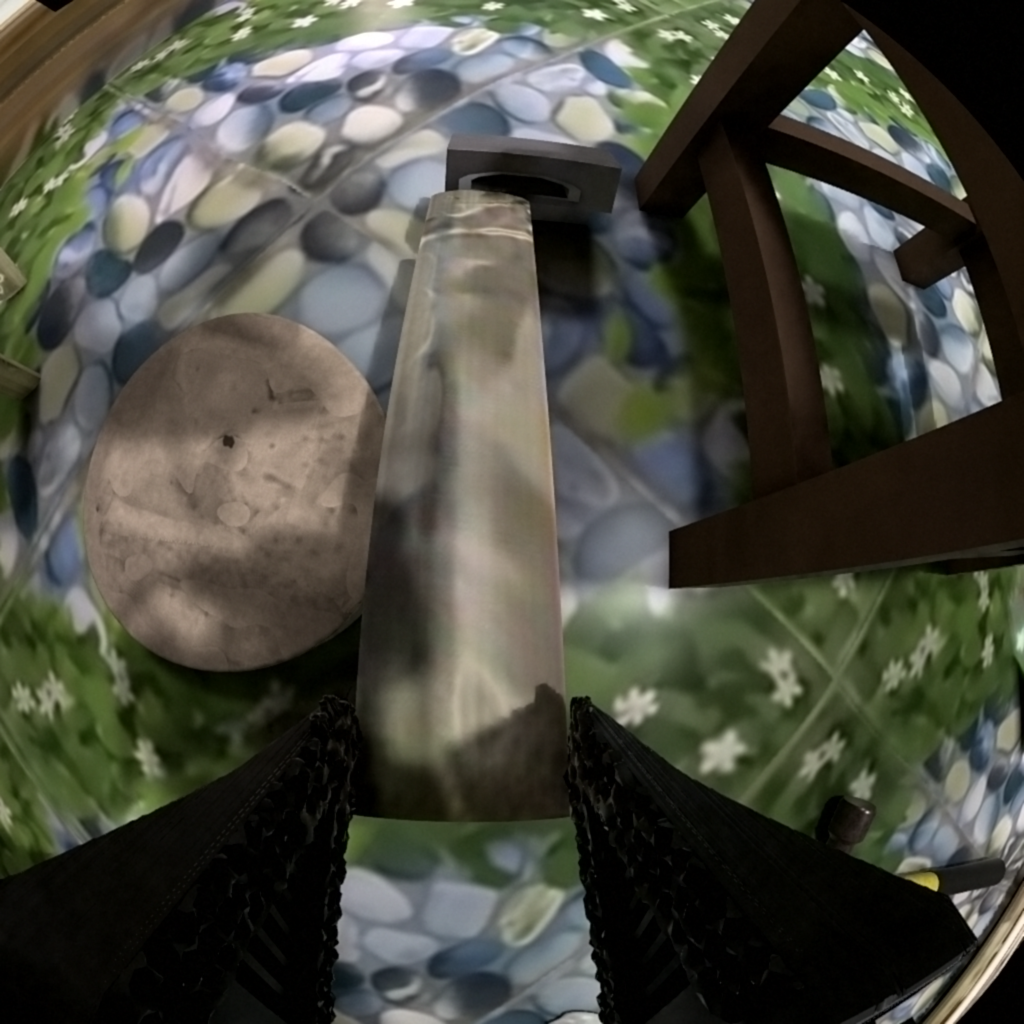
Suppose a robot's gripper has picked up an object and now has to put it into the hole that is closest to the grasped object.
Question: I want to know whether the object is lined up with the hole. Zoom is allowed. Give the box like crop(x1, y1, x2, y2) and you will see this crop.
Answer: crop(340, 80, 690, 430)
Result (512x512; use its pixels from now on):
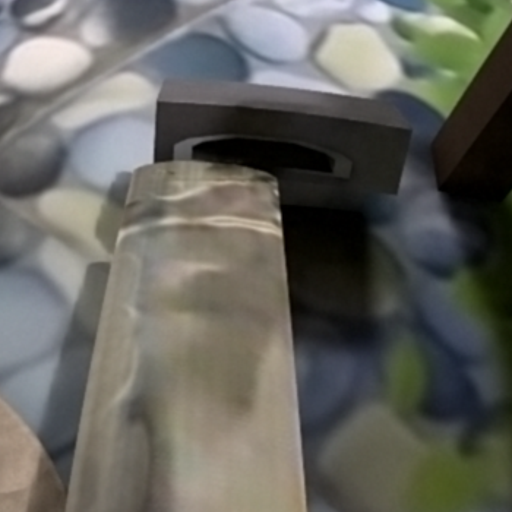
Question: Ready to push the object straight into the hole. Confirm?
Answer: Not yet. Swing the object's rear end 6° closer to the camera, pivoting on its leading end. Shift the object 19.2 mm right and 5.4 mm closer to the camera. Then guide it straight in.
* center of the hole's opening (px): (264, 152)
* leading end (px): (205, 173)
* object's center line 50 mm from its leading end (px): (200, 247)
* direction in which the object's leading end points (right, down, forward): [-0.02, -0.87, 0.49]
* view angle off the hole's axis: 18°
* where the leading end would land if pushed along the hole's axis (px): (205, 168)
